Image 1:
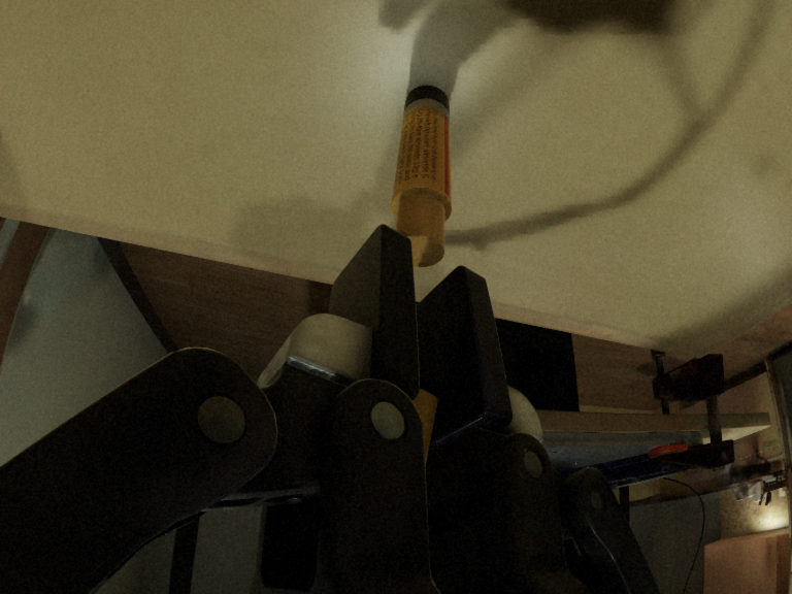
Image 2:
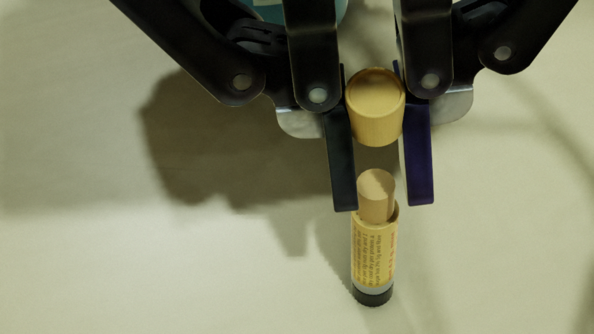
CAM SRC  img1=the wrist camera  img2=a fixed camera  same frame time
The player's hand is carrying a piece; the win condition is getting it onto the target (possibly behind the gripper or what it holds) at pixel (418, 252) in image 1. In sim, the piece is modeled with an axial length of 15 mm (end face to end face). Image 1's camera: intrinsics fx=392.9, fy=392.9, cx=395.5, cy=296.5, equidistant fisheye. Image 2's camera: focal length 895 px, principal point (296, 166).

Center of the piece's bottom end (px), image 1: (398, 391)
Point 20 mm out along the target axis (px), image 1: (413, 332)
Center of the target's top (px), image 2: (375, 184)
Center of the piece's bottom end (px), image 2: (376, 122)
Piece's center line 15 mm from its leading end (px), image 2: (374, 91)
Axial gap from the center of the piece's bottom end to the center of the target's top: 32.0 mm
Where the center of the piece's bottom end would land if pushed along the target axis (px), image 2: (373, 190)
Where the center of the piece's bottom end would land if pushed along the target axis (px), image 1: (409, 255)
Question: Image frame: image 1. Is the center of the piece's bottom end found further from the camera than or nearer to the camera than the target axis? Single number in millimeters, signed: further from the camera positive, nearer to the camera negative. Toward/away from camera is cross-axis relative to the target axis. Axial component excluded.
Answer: 1.5
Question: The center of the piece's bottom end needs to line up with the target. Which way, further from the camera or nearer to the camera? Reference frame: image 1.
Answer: Nearer
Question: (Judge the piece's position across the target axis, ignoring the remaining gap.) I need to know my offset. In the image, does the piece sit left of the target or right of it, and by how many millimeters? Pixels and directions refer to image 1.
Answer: Left of it, 2.0 mm
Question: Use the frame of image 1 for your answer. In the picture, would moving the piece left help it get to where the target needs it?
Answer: No
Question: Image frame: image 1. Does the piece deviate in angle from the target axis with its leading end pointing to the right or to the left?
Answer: Right
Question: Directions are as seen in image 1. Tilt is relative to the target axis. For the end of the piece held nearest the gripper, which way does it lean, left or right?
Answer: left
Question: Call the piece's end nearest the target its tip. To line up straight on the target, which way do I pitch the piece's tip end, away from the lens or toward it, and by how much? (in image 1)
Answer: Away from the lens, 4.4°
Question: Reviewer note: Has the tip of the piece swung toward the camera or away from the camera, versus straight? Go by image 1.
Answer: The tip has swung 4.4° toward the camera.
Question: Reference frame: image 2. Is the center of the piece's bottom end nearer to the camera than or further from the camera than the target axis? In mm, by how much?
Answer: Nearer, 2.4 mm
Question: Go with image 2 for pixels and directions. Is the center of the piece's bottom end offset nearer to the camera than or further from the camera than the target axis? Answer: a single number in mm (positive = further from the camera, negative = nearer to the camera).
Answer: -2.4
